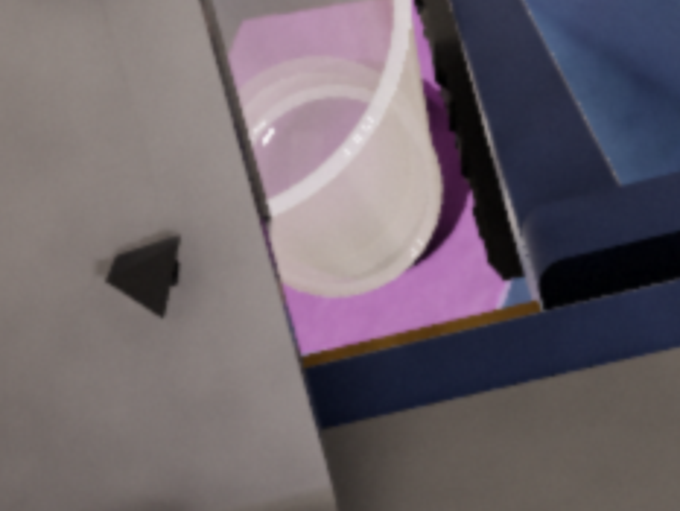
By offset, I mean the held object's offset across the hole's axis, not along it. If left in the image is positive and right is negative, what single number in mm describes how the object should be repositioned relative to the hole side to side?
-3.7 mm

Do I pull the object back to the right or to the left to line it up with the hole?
right

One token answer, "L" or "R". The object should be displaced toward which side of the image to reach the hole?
R

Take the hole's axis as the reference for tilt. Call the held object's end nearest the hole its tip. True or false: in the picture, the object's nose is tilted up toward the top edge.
False

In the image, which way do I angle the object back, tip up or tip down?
Tip up

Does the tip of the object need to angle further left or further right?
Further left

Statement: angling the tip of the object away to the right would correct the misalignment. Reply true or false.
false

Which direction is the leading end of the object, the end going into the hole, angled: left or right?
right

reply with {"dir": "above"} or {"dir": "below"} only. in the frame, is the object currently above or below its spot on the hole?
{"dir": "below"}

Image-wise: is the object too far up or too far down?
Too far down

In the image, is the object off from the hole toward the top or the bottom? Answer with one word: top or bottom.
bottom
